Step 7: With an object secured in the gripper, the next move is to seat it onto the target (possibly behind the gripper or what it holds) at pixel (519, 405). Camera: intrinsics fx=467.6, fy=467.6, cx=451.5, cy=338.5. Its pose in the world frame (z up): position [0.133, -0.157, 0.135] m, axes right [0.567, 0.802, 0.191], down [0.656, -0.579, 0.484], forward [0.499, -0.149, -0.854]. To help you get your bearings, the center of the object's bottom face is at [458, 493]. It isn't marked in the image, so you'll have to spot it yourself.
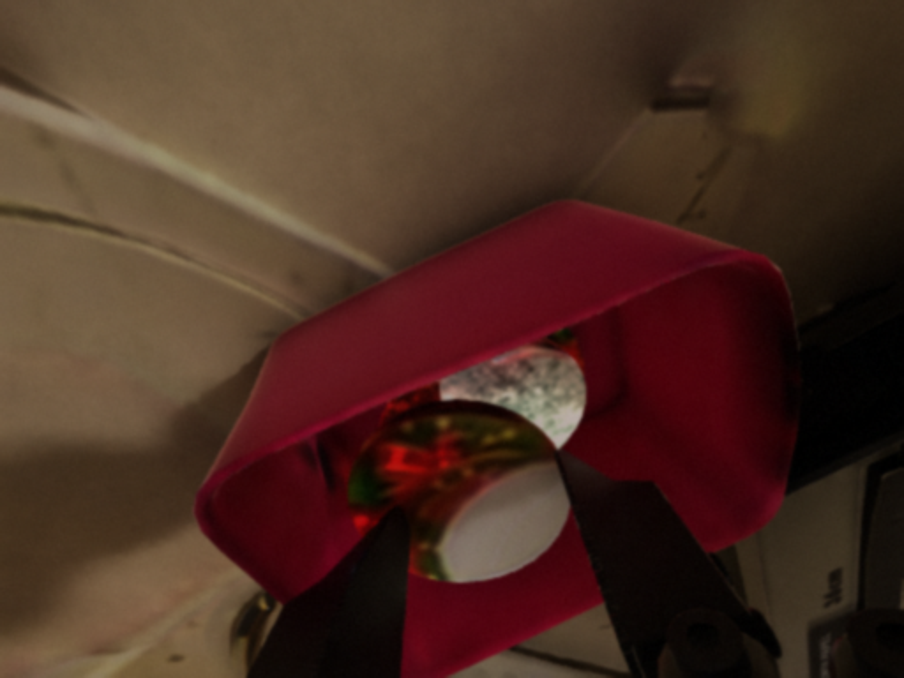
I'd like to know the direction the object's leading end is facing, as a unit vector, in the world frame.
[0.21, 0.10, -0.97]

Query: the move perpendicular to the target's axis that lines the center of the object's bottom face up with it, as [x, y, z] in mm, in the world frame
[12.6, 21.0, 0.0]

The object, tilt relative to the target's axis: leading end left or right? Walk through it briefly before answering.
Leading end at [458, 493]
10 mm back along its center line: [458, 524]
If it were straight, that would be at [467, 527]
The difference has a component of 7.2 px left
At about 4.47 px/mm, that's 7.2 / 4.47 = 1.6 mm
Its rear end leans asin(1.6 / 10) = 9° that way, so its leading end points right
Answer: Right

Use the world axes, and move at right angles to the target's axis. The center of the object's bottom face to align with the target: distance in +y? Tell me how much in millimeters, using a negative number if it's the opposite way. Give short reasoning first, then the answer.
Move right ≈ 23.8 mm, along [0.29, 0.96, 0.00]
Move away from the camera ≈ 6.0 mm, along [0.96, -0.29, 0.00]
y: 23.8 × 0.96 + 6.0 × -0.29 = 21.1 mm
Answer: 21.1

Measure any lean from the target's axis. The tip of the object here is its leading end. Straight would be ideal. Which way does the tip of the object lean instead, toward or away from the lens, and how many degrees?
Away from the lens, 10°

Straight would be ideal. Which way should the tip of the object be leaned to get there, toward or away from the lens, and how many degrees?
Toward the lens, 10°
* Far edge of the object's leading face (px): [489, 569]
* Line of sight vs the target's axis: 42°
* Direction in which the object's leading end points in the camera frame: [0.02, -0.39, 0.92]
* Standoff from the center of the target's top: 28.1 mm
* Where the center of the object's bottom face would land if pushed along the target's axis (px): [439, 420]
